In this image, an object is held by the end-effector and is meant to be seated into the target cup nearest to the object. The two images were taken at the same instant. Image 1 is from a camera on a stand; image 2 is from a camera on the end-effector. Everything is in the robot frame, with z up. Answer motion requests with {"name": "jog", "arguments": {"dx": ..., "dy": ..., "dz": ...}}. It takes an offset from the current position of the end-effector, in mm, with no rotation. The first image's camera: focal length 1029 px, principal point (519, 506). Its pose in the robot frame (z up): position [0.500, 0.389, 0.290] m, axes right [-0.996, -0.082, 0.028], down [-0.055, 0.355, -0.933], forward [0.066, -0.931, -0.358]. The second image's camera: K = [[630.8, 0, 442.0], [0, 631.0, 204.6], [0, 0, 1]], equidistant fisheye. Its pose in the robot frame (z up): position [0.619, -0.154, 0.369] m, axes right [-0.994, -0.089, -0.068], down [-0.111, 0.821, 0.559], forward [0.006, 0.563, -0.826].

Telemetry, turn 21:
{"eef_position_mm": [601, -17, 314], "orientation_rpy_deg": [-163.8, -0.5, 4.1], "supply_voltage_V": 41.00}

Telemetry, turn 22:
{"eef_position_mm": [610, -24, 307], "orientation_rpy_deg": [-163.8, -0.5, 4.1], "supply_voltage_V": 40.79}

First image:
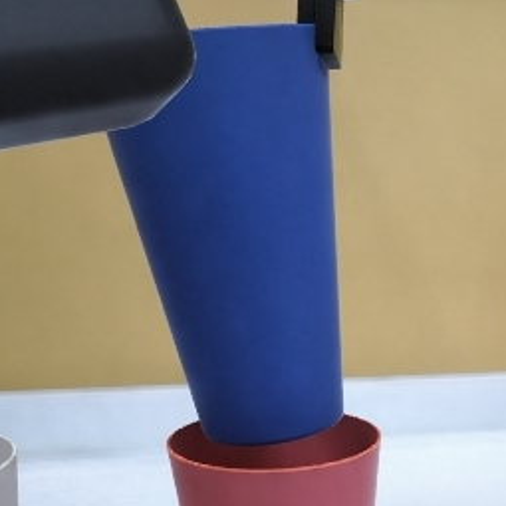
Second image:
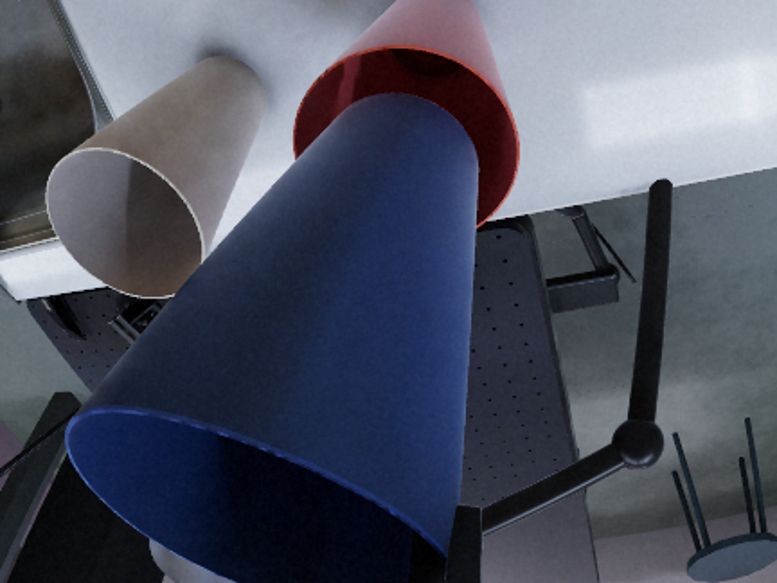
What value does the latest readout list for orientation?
[-163.8, -0.5, 4.1]
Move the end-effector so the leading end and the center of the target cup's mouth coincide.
{"name": "jog", "arguments": {"dx": 0, "dy": 0, "dz": -6}}
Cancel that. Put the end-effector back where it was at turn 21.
{"name": "jog", "arguments": {"dx": -9, "dy": 7, "dz": 7}}
